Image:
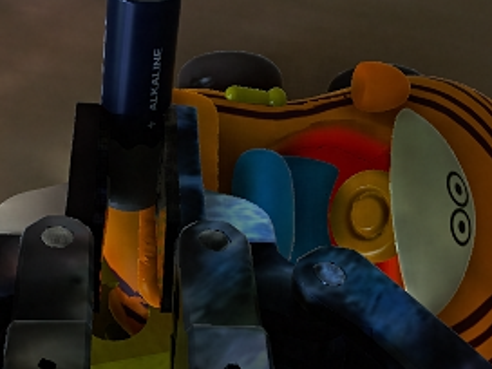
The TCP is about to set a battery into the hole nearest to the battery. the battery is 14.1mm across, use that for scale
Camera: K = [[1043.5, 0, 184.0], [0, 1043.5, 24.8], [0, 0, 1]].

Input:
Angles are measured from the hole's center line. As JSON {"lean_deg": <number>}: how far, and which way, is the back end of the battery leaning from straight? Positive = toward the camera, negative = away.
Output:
{"lean_deg": -8}

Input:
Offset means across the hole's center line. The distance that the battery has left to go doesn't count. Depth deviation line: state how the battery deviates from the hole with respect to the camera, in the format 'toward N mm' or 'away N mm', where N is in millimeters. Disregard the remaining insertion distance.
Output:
away 10.3 mm

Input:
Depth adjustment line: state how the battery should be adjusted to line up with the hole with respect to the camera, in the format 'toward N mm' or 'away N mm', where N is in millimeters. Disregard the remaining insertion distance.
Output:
toward 10.3 mm

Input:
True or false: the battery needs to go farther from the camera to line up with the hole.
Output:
False

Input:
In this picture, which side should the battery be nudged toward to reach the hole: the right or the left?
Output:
It should be nudged toward the left.

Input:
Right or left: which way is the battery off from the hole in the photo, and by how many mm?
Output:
Right, 2.0 mm
